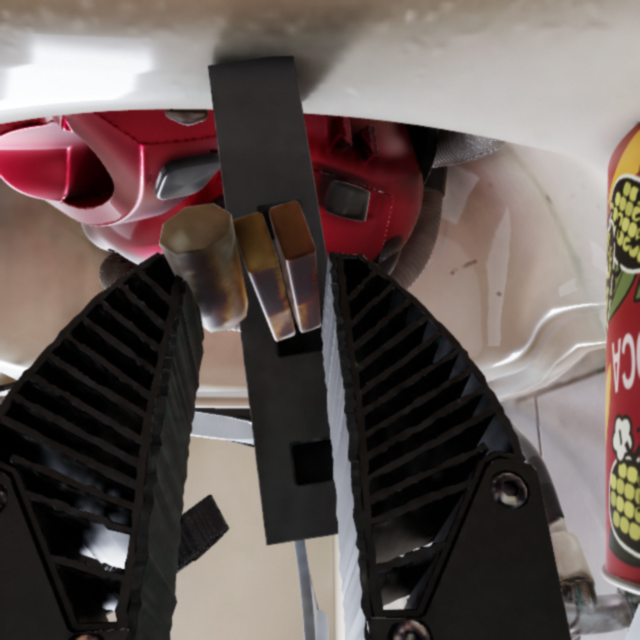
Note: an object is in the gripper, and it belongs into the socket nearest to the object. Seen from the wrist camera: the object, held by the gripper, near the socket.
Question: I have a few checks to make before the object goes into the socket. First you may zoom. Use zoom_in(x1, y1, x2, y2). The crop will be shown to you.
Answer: zoom_in(240, 250, 370, 380)
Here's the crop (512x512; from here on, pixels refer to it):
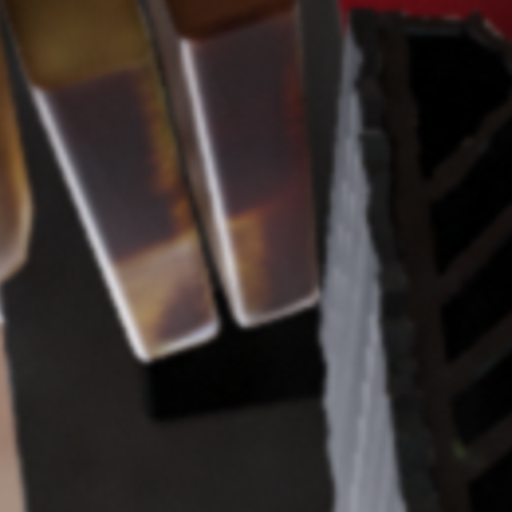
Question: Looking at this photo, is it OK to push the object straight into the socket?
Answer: Not yet. Twist the object 10 degrees clockwise, as seen from its back end. Then guide it straight in.
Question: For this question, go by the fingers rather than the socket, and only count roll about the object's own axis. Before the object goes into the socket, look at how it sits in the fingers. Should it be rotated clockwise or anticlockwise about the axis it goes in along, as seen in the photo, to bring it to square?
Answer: It should be rotated clockwise.
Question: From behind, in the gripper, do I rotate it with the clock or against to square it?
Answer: with
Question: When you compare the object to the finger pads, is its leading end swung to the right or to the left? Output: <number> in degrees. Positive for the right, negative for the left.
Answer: 4
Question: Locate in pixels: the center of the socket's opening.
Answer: (229, 330)
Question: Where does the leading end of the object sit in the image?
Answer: (206, 262)
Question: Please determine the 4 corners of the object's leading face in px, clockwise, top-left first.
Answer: (91, 220), (272, 160), (323, 305), (139, 367)
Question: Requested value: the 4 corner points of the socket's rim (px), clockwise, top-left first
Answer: (124, 267), (311, 238), (336, 393), (145, 423)
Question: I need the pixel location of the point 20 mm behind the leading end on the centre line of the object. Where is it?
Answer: (186, 169)
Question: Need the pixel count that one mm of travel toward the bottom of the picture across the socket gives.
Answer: 14.0
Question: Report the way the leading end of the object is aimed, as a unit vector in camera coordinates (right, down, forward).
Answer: [0.01, 0.25, 0.97]
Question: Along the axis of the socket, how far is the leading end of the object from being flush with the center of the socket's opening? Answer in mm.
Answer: Hard to tell from nearly end-on: about 4 to 22 mm. A look from the side would help.
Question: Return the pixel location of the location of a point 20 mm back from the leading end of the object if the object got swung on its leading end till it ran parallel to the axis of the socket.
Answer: (179, 165)
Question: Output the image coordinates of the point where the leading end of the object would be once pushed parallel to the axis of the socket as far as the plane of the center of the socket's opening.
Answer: (225, 331)
